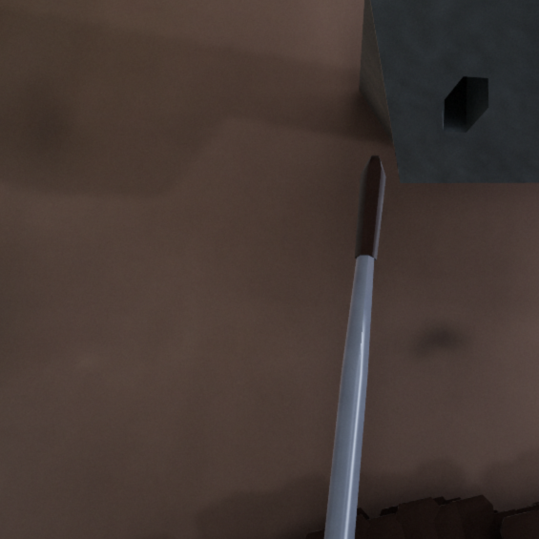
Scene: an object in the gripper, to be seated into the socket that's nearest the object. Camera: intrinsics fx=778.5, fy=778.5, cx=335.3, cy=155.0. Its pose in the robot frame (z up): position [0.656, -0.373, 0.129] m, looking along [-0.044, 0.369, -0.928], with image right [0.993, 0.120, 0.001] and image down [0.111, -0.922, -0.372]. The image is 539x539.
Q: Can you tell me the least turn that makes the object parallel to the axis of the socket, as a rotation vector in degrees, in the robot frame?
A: [-21, 0, -1]
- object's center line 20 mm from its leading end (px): [355, 363]
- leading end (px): [374, 161]

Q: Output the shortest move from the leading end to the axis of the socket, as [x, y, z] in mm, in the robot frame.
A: [9.1, 0.0, 0.0]

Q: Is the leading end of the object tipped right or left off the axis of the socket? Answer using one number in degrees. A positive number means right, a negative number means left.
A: 1
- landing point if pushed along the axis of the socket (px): [381, 96]

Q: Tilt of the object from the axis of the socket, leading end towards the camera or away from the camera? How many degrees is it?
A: 21° towards

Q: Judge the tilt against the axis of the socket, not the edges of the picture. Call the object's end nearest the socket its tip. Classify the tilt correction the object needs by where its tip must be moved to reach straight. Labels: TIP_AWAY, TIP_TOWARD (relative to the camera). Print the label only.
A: TIP_AWAY

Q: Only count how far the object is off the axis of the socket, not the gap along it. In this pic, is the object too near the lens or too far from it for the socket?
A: Too near

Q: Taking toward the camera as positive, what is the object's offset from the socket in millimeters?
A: 0.8 mm

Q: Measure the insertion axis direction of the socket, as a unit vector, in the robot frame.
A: [0.00, 0.96, -0.28]
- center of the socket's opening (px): [464, 105]
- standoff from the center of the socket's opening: 9.0 mm

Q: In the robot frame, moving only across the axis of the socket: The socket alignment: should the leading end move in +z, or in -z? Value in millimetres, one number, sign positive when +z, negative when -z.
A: 0.0
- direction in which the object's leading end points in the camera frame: [0.10, -0.95, 0.28]
